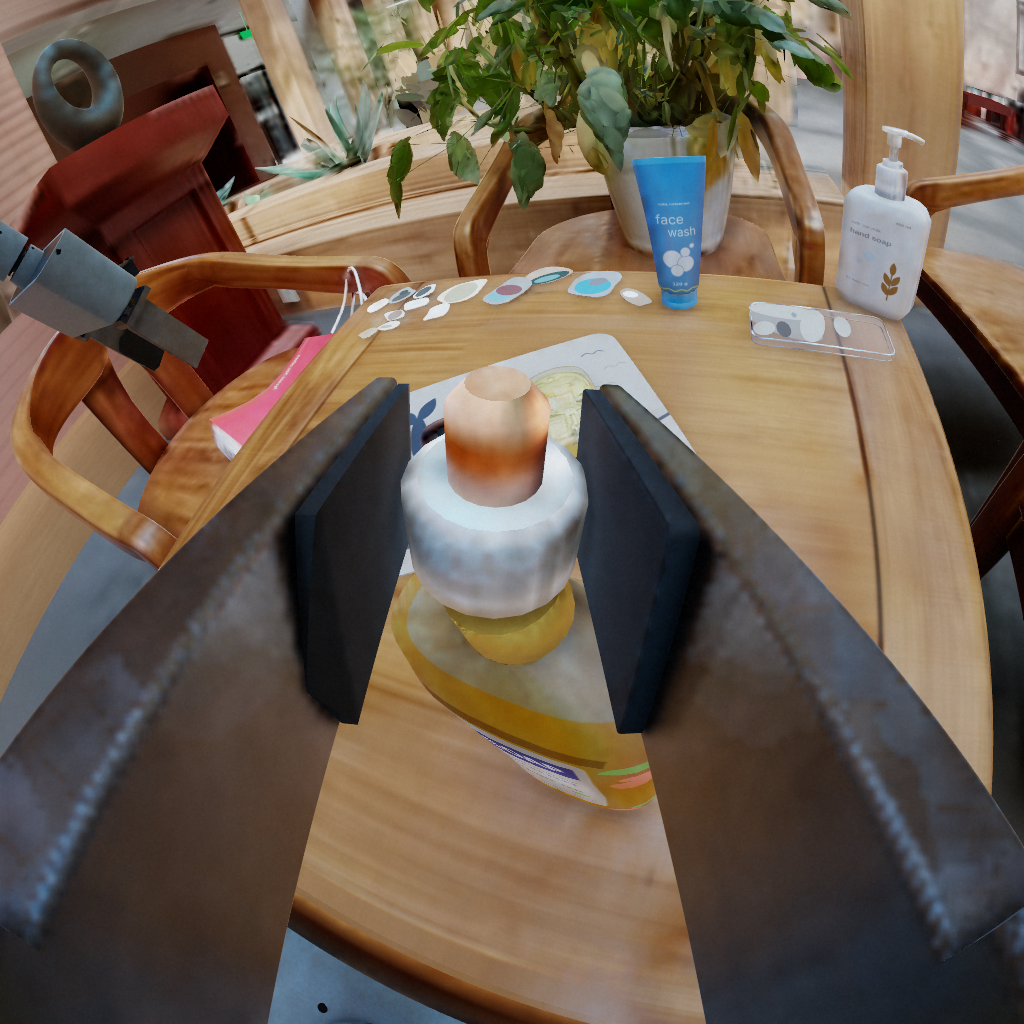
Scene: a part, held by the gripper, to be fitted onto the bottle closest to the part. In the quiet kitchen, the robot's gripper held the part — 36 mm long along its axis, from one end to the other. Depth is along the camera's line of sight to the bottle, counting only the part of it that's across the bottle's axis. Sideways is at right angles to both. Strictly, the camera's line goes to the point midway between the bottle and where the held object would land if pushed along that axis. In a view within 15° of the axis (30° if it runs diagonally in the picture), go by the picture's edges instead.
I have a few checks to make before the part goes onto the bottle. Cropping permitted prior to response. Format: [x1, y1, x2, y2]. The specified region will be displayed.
[260, 290, 670, 700]
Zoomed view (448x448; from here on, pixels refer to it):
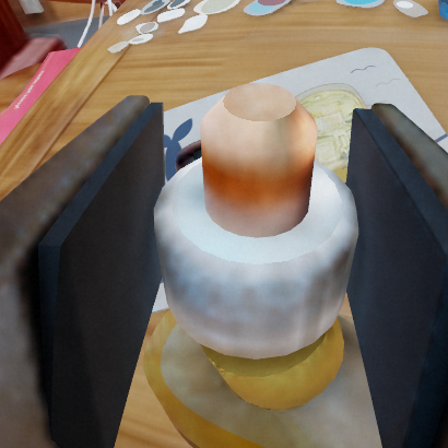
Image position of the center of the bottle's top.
(262, 312)
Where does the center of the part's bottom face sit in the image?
(255, 281)
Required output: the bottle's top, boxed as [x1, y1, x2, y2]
[196, 255, 333, 377]
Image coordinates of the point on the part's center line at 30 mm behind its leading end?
(258, 139)
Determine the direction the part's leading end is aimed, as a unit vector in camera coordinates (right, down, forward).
[-0.04, 0.68, 0.73]
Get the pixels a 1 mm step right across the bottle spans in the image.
5.7
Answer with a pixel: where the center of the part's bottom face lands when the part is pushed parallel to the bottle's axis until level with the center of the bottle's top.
(262, 298)
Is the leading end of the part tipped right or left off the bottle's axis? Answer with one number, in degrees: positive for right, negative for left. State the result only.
-16
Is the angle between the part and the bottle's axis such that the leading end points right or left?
left
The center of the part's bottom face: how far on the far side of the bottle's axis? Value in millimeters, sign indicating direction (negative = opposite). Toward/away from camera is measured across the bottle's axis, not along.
2.8
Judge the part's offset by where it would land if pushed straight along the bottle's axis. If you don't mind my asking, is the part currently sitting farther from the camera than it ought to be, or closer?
farther
